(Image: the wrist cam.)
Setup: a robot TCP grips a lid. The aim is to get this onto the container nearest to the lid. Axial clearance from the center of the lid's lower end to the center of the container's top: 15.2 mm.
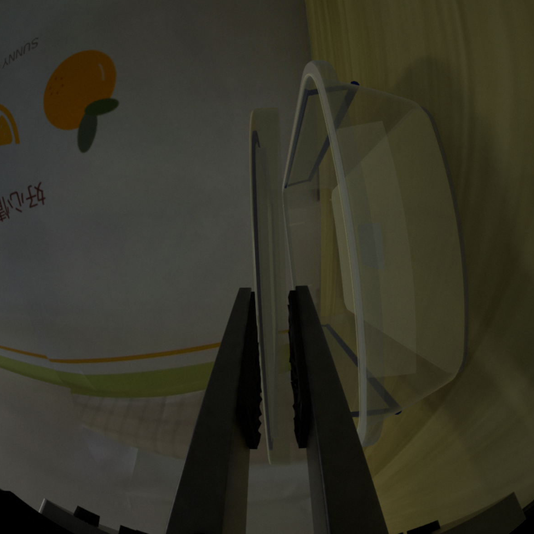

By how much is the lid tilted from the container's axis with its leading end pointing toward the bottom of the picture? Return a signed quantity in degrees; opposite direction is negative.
5
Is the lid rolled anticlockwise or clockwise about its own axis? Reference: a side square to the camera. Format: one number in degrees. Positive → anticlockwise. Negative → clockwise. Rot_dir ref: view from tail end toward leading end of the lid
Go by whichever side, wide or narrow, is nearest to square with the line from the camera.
-10
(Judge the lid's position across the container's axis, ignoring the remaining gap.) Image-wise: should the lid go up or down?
Up
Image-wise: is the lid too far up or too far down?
Too far down
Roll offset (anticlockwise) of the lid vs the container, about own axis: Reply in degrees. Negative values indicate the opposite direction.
-5
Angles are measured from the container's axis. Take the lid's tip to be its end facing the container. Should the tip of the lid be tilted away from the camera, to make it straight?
Yes
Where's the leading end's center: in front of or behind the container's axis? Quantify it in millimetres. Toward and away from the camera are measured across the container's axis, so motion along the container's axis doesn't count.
Can't tell exactly from this view: probably between 17.0 mm in front and 4.0 mm behind. I'd look again from closer, or from another side.
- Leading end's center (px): (281, 281)
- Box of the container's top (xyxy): [281, 27, 364, 474]
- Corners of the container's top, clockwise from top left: (310, 27), (364, 474), (296, 322), (281, 191)
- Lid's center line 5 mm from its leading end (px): (274, 281)
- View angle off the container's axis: 83°
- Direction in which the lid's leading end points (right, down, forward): [1.00, -0.04, 0.00]
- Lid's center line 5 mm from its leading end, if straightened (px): (274, 281)
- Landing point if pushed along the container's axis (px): (304, 278)
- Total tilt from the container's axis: 5°
